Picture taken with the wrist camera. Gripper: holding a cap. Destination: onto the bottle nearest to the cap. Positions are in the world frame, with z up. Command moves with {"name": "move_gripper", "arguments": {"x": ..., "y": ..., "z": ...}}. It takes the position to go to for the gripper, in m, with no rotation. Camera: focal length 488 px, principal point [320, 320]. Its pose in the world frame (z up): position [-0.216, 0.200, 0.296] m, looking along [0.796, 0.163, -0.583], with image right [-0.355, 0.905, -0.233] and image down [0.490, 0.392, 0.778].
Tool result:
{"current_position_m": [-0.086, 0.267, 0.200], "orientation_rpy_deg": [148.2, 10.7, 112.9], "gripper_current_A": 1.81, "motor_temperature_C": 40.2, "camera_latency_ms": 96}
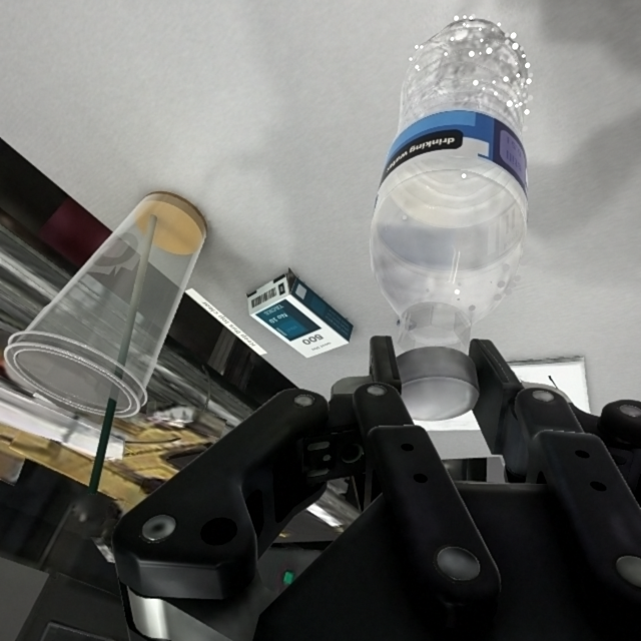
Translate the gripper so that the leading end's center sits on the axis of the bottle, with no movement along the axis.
{"name": "move_gripper", "arguments": {"x": -0.089, "y": 0.265, "z": 0.200}}
